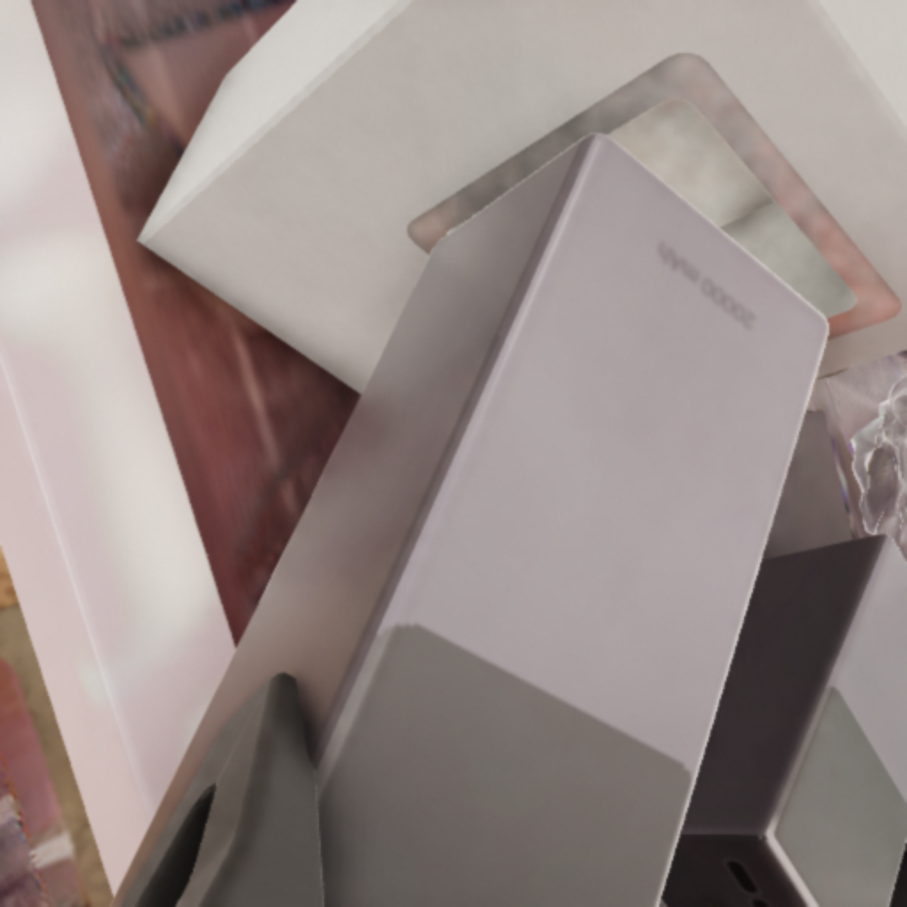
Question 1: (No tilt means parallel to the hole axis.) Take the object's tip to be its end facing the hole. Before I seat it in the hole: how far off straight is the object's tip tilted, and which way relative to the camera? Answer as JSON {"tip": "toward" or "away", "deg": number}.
{"tip": "toward", "deg": 8}
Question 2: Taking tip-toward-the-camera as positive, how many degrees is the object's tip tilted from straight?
8 degrees
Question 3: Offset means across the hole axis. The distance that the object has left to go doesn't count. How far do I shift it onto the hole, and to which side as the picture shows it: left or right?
3.9 mm to the right
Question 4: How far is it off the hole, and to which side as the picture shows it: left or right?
3.9 mm to the left
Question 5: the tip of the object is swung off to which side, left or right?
right
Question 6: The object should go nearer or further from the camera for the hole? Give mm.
Further, 9.4 mm.
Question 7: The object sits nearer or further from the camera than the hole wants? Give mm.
Nearer, 9.4 mm.
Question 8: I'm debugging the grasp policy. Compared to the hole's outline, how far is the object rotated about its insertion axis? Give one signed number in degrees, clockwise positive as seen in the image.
-10°
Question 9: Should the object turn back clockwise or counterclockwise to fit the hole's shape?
clockwise
